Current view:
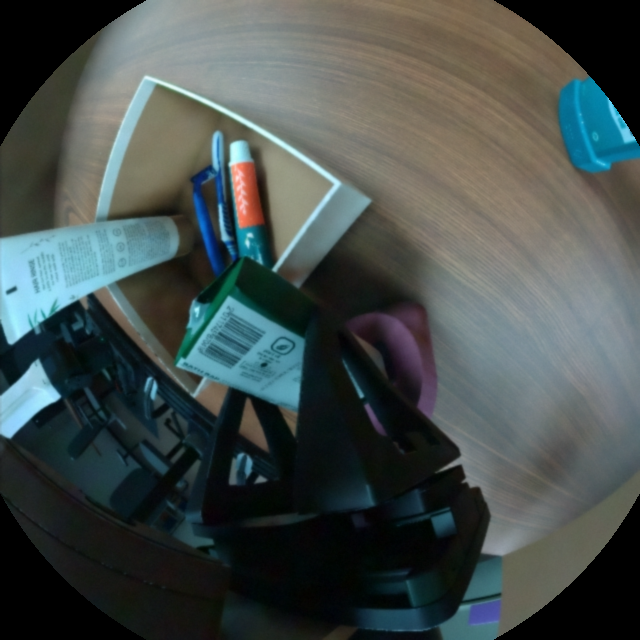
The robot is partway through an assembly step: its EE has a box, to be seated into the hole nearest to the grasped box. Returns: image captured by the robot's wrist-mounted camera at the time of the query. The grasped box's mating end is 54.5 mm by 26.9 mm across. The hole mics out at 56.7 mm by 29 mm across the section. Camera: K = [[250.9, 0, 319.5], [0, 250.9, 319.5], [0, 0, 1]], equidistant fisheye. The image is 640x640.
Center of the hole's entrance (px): [348, 386]
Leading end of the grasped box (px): [346, 387]
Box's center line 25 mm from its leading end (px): [314, 371]
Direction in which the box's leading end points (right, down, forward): [0.71, 0.48, 0.51]
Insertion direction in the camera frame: [0.76, 0.42, 0.50]
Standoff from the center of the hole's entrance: 5 mm
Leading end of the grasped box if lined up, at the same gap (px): [342, 384]
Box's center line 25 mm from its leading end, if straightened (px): [311, 374]
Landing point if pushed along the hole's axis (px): [351, 389]

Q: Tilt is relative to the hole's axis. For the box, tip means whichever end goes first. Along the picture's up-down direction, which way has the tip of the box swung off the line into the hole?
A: Downward

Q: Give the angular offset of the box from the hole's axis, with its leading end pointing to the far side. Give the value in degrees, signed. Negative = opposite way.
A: 1.6

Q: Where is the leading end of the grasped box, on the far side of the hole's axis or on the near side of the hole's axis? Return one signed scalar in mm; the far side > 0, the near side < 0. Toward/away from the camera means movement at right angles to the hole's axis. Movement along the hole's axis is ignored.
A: -4

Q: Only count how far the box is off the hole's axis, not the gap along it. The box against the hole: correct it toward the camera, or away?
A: away
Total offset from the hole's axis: 4 mm
